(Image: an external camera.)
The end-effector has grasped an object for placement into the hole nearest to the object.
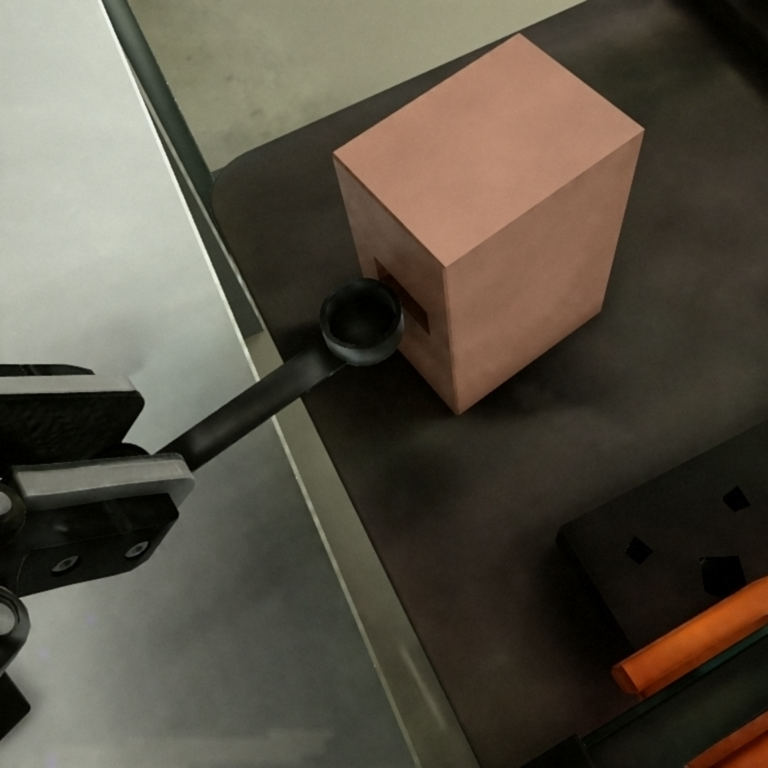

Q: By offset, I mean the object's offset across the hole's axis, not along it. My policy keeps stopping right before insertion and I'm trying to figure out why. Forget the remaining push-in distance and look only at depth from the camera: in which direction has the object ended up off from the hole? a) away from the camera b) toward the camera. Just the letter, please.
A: a
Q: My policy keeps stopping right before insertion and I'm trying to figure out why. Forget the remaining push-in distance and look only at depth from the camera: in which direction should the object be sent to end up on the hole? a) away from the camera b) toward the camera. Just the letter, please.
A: b
